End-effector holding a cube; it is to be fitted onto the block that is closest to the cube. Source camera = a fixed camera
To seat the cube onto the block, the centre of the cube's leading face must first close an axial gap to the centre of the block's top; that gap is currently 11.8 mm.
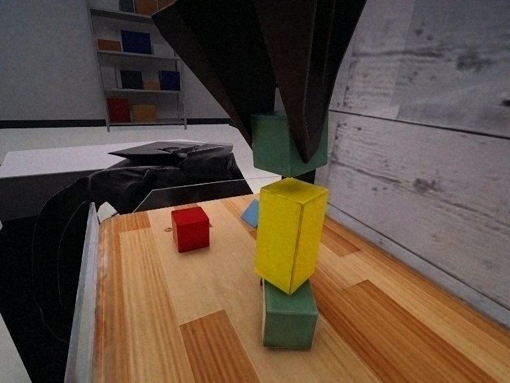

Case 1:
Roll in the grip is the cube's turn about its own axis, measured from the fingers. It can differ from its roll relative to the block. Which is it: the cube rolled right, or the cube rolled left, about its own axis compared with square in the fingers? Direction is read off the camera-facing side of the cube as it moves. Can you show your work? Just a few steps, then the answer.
Across its lower end, its midline runs from (272, 162) to (310, 171)
Square in the fingers, that would run from (269, 163) to (313, 170)
So it's rolled about 9° left
Final answer: left

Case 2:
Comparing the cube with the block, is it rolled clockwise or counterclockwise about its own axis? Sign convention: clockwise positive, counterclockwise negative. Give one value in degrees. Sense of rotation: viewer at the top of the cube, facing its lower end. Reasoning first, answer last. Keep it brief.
Across its lower end, its midline runs from (272, 162) to (310, 171)
Matched to the block, that would run from (269, 163) to (313, 170)
So it's rolled about 10° clockwise
Final answer: +10

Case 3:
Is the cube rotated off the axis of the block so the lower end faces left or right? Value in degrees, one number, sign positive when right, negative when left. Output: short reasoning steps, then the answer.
Lower end at (289, 166)
20 mm back along its center line: (288, 129)
If it were straight, that would be at (293, 129)
The difference has a component of 5.1 px left
At about 1.93 px/mm, that's 5.1 / 1.93 = 2.6 mm
Its top leans asin(2.6 / 20) = 7° that way, so its lower end points right
Final answer: +7

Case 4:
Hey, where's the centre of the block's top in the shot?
(295, 188)

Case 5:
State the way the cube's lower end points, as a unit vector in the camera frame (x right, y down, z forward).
[0.08, 0.93, 0.37]

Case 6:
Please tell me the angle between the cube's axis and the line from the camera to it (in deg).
73 degrees

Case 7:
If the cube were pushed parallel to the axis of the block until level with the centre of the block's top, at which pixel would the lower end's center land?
(287, 186)

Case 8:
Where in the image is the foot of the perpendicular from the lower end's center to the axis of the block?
(297, 168)
